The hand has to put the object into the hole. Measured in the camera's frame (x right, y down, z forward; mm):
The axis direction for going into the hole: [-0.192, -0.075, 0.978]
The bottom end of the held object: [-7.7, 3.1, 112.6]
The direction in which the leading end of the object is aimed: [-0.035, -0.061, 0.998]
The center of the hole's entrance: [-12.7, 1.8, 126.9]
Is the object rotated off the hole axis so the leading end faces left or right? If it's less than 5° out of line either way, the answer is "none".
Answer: right

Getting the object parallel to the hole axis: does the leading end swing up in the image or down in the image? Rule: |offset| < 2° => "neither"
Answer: neither

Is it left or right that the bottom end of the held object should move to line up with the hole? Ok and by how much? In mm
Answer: left, 2 mm

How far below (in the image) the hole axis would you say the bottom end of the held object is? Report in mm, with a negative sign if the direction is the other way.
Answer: 0
